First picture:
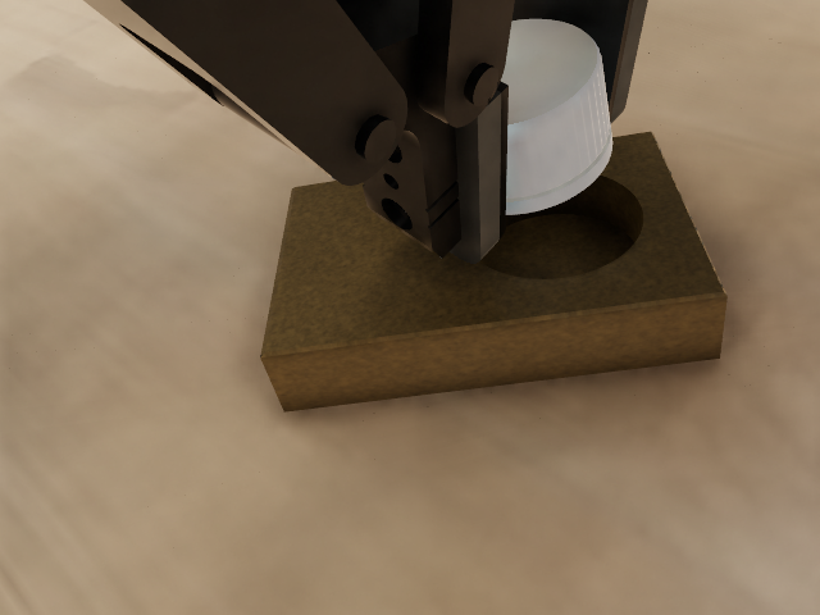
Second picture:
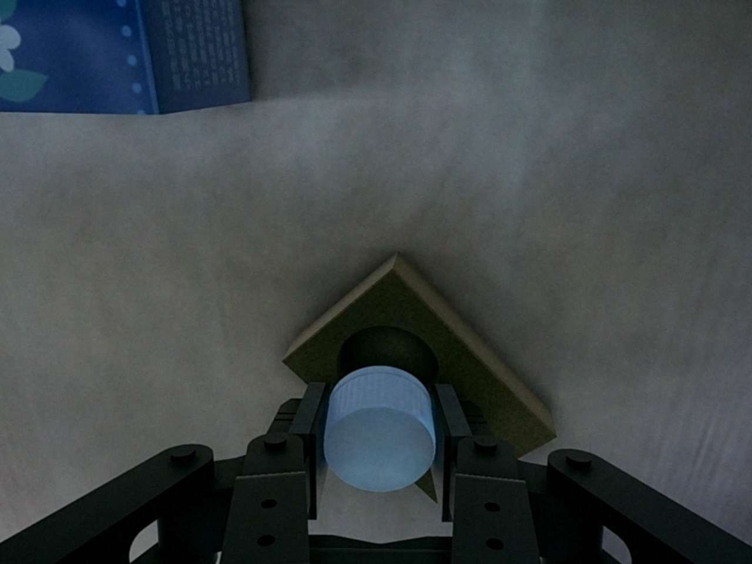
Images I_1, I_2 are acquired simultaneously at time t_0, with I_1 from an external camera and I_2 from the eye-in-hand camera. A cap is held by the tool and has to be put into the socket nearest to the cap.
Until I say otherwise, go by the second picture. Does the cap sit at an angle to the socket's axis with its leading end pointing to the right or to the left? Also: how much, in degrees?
left, 8 degrees

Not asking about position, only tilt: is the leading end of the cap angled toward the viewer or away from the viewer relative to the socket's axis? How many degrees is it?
away, 2 degrees

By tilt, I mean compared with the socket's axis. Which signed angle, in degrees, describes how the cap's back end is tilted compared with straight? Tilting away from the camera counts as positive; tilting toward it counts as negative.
-2°

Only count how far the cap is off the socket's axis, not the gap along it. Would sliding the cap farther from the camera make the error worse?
Yes

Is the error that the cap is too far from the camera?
Yes
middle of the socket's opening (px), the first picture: (550, 220)
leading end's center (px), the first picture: (523, 155)
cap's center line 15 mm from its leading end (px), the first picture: (508, 83)
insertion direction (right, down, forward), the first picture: [0.18, 0.73, 0.66]
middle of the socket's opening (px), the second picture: (387, 371)
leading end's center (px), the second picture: (379, 408)
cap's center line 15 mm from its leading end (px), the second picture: (379, 444)
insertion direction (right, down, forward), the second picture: [0.16, -0.41, 0.90]
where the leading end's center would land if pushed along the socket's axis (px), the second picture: (385, 384)
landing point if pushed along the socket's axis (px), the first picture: (529, 210)

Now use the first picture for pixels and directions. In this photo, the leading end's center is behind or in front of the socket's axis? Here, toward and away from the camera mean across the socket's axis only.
behind

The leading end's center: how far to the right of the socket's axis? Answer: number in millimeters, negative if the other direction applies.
-3.7

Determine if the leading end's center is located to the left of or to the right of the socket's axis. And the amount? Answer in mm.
left, 3.7 mm

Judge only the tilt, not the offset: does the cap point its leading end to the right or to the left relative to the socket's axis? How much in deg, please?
right, 5 degrees
